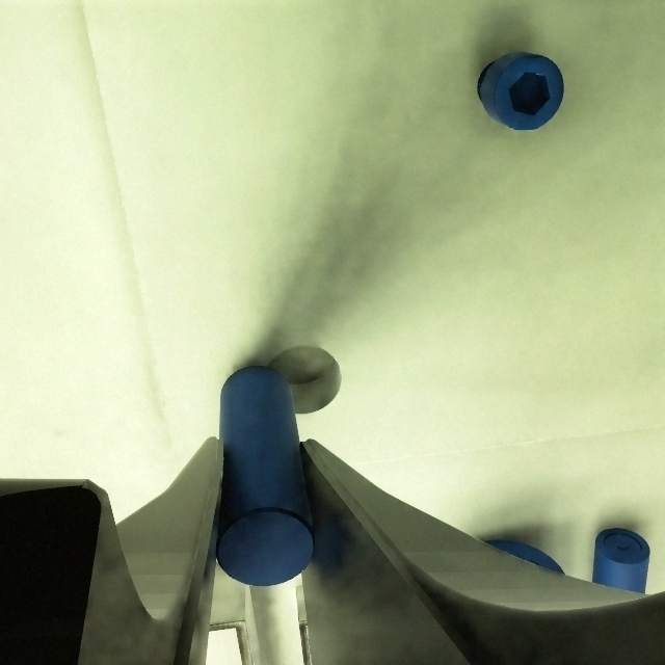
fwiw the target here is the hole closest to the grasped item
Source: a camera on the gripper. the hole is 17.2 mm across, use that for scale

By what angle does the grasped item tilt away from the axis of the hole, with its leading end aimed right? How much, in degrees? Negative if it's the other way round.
-1
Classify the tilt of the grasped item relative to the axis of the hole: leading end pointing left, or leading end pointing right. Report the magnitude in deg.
1° left
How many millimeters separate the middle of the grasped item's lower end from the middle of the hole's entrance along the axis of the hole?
1.7 mm
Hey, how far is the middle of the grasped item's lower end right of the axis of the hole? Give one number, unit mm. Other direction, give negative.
-10.5
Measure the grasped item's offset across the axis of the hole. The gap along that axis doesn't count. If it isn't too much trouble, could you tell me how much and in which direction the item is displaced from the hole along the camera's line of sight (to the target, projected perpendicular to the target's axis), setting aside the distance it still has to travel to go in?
2.0 mm away from the camera
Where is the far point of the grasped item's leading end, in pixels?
(259, 426)
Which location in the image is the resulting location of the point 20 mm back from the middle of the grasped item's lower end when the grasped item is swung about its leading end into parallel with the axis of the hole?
(257, 448)
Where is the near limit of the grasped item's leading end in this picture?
(253, 364)
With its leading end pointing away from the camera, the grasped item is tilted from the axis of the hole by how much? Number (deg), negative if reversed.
1
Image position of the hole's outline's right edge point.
(341, 376)
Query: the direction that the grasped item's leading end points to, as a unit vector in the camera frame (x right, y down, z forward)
[-0.13, -0.40, 0.91]
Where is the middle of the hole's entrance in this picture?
(302, 380)
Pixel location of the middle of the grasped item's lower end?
(256, 396)
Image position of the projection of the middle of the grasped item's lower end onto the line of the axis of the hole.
(303, 384)
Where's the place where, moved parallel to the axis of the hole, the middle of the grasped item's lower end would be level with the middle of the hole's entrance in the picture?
(256, 392)
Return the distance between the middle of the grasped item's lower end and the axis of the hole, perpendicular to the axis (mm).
10.7
